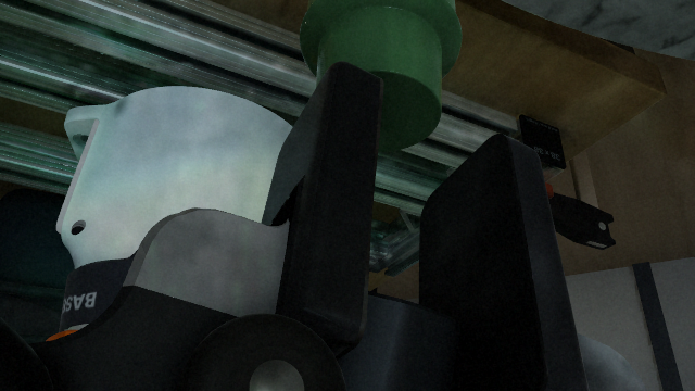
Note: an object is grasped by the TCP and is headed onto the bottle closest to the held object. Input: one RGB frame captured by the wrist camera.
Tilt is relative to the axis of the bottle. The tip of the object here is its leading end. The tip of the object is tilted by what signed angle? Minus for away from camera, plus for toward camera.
+9°
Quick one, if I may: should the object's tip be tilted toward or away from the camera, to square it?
Away
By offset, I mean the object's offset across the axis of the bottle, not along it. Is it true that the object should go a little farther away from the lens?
No
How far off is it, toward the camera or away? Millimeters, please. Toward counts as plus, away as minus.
-2 mm
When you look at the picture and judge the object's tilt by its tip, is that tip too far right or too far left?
The tip is too far right.
